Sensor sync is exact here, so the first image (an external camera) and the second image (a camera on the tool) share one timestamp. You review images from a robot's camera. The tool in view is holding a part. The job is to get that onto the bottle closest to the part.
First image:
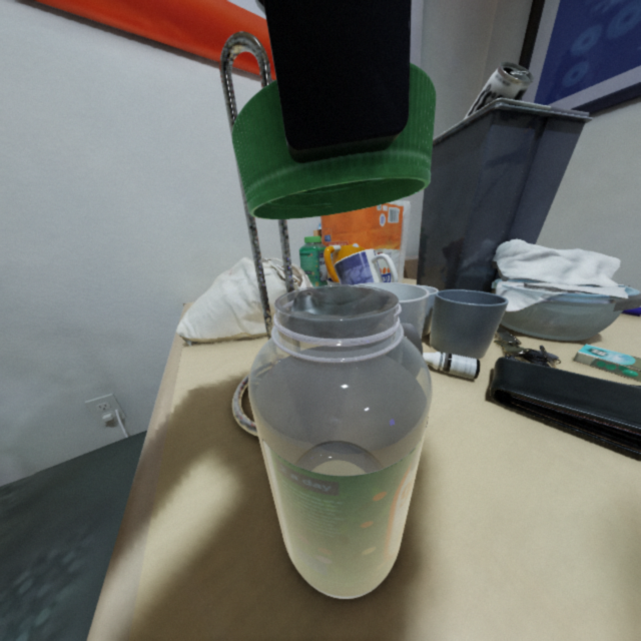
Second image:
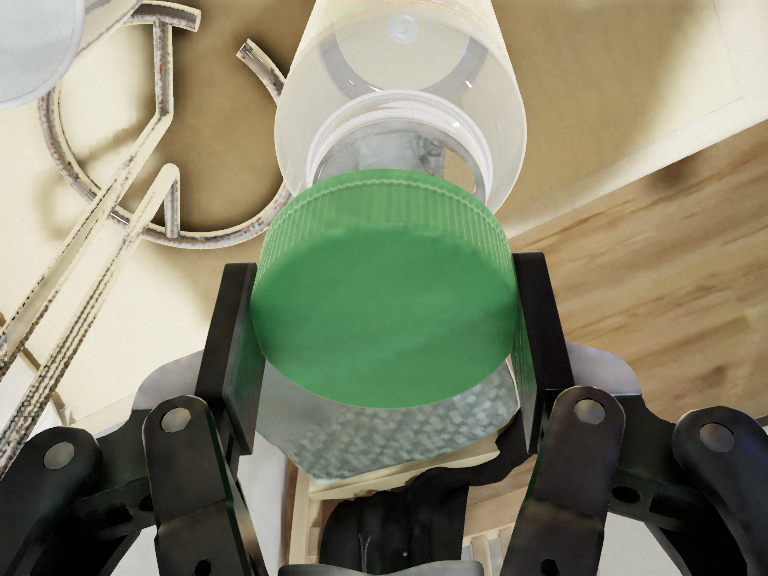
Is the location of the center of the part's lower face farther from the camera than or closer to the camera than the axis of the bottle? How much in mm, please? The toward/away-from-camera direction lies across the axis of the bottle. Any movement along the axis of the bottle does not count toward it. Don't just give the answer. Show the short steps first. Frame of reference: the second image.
The second image: leading end at (385, 272), bottle at (398, 201)
The first image: leading end at (334, 204), bottle at (334, 297)
Let g be the gap along the axis, d the offset away from the second image's camera, and s the offset to the right in the second image
s ≈ -2.4 mm
In the second image it looks 16.7 mm out along the axis: 0.53 g + 0.85 d + 0.01 s = 16.7
In the first image it looks 32.3 mm out along the axis: 0.96 g - 0.26 s = 32.3
Solving: g = 33.0 mm, d = -0.9 mm
=> closer, 0.9 mm
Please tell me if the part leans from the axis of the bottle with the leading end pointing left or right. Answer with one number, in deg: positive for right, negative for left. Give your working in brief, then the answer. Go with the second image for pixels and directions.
Leading end at (385, 272)
10 mm back along its center line: (385, 302)
If it were straight, that would be at (384, 299)
The difference has a component of 0.8 px right
At about 4.43 px/mm, that's 0.8 / 4.43 = 0.2 mm
Its tail end leans asin(0.2 / 10) = 1° that way, so its leading end points left
=> -1
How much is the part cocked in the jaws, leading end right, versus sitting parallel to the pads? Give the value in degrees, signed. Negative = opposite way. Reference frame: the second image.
1
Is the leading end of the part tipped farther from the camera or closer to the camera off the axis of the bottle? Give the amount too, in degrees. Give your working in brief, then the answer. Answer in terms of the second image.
Leading end at (385, 272)
10 mm back along its center line: (385, 302)
If it were straight, that would be at (384, 299)
The difference has a component of 2.8 px farther from the camera
At about 3.37 px/mm, that's 2.8 / 3.37 = 0.8 mm
Its tail end leans asin(0.8 / 10) = 5° that way, so its leading end points closer to the camera
=> closer, 5 deg
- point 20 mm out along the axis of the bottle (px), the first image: (333, 244)
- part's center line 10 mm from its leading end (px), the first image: (331, 170)
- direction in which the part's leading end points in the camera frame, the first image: [0.13, 0.91, 0.38]
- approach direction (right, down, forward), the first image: [0.05, 0.93, 0.38]
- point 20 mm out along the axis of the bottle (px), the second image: (396, 243)
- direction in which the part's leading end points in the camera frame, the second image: [0.02, -0.69, 0.72]
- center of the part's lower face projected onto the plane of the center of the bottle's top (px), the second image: (389, 199)
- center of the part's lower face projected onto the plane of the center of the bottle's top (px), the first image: (336, 295)
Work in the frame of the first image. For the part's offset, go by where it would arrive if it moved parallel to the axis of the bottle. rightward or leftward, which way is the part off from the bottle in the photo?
rightward
